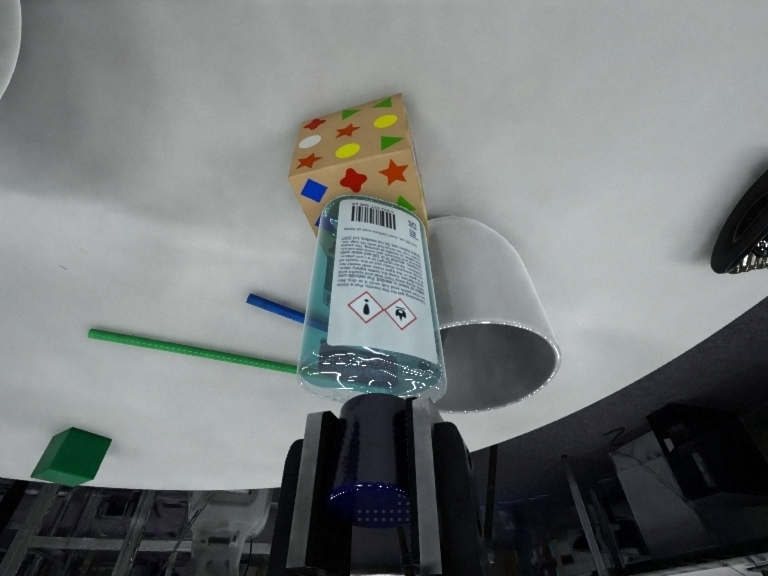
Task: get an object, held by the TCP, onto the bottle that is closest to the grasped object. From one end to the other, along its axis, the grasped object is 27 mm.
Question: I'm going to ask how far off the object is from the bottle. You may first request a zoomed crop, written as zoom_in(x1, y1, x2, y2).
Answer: zoom_in(290, 350, 490, 550)
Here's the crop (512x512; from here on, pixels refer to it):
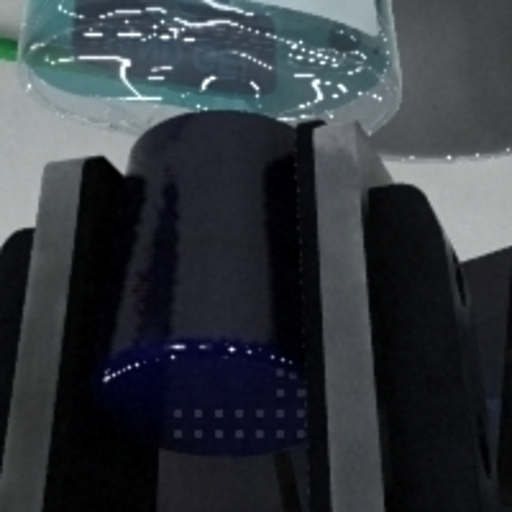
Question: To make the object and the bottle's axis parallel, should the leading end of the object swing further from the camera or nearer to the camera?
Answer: Nearer
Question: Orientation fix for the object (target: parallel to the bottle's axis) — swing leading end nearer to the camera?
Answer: Yes
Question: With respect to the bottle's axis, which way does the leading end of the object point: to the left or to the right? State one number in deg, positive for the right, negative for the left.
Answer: 4
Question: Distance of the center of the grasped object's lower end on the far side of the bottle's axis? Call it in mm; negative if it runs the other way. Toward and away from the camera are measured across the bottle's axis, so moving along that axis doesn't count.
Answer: -0.4
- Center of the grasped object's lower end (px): [227, 170]
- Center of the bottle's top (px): [214, 124]
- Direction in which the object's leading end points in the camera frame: [0.05, -0.61, 0.79]
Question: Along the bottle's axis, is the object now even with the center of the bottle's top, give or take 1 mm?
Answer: No
